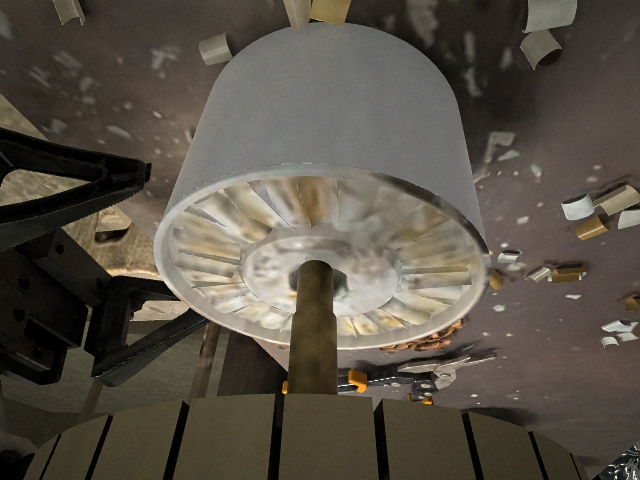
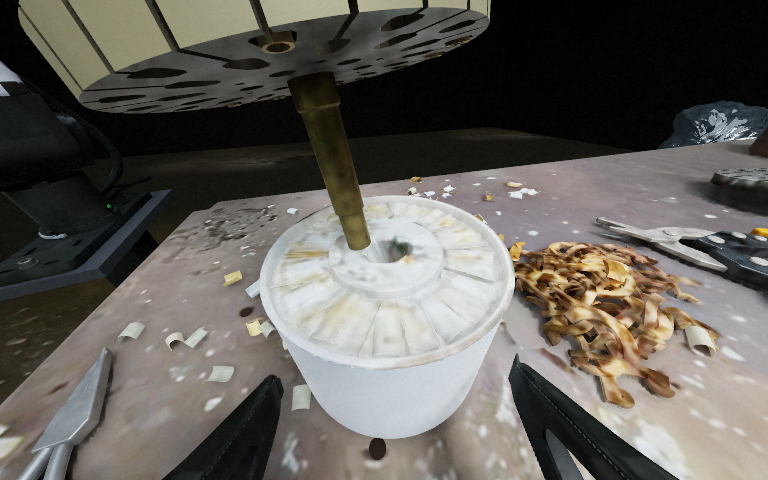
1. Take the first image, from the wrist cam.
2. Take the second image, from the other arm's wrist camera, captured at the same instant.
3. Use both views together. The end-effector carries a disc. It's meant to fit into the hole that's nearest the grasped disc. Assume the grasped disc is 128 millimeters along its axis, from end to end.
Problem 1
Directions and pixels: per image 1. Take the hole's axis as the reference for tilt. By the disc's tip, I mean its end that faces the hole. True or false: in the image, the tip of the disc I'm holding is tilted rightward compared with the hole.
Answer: False
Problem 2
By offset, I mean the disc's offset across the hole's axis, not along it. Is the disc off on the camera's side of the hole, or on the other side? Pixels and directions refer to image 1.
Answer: the camera's side
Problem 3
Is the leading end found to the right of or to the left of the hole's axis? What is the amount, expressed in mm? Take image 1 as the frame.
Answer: 2.1 mm left
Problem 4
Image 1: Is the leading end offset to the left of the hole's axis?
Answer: yes
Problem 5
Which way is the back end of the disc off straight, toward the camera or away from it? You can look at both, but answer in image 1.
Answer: Toward the camera, by 9°.
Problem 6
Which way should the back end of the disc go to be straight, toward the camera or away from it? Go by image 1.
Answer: Away from the camera, by 9°.
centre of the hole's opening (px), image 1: (319, 283)
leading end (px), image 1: (315, 271)
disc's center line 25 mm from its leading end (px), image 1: (314, 327)
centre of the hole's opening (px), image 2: (385, 247)
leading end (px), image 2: (359, 244)
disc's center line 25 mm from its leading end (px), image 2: (347, 203)
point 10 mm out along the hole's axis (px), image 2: (384, 233)
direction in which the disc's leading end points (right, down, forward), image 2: [0.19, 0.83, 0.52]
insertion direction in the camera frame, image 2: [0.04, 0.80, 0.59]
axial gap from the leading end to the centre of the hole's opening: 3.2 mm
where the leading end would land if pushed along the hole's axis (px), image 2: (360, 248)
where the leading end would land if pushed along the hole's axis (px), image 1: (316, 264)
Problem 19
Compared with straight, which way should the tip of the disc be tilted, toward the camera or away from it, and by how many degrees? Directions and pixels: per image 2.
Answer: Away from the camera, 5°
